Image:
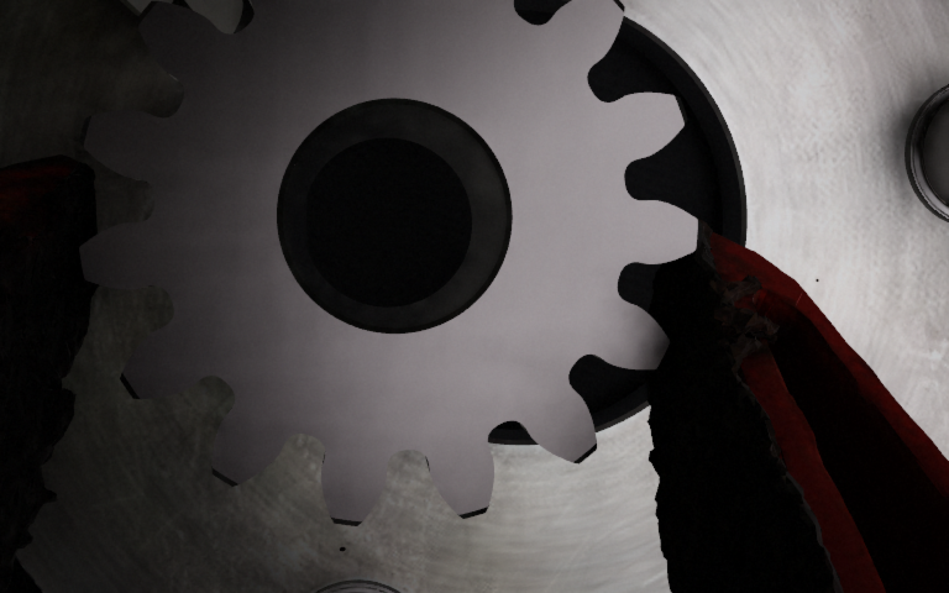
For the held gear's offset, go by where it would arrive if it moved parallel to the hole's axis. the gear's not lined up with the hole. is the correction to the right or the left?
to the right

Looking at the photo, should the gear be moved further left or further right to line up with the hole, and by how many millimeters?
Further right, 16 mm

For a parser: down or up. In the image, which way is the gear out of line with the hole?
down

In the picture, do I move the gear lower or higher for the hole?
Move it higher in the picture.

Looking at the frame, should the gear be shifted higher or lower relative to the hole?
Higher
